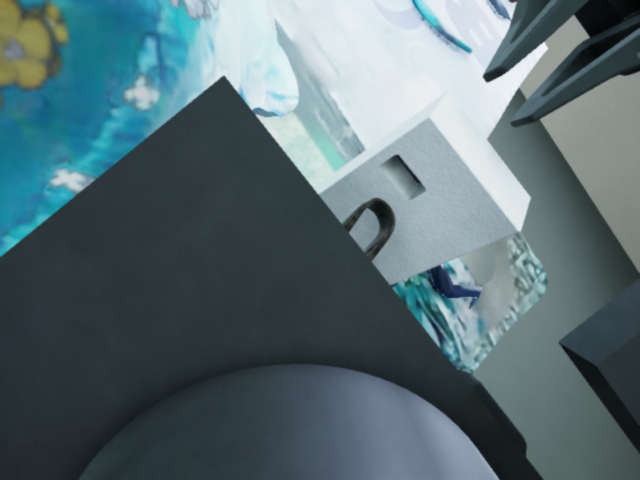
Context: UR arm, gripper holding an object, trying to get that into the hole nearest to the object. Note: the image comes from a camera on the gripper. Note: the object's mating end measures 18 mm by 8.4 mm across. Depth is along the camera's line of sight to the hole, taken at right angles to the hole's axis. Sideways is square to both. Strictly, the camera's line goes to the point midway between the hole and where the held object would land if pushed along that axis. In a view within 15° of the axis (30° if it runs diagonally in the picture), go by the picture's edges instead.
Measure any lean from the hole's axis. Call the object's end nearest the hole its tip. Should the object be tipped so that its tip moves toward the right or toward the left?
Its tip should move toward the left.
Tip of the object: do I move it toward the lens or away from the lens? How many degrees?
Away from the lens, 5°
